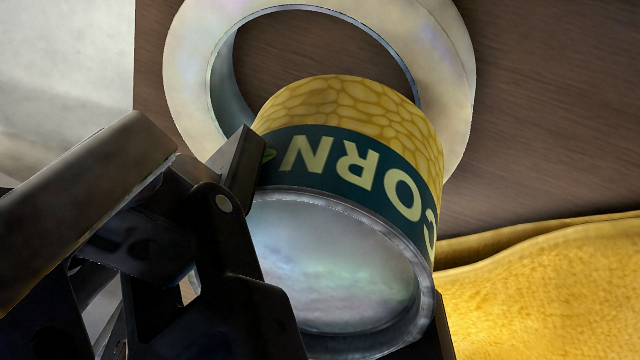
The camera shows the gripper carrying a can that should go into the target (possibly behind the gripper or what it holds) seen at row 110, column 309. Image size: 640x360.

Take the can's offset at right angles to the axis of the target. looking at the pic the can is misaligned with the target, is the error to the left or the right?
to the right
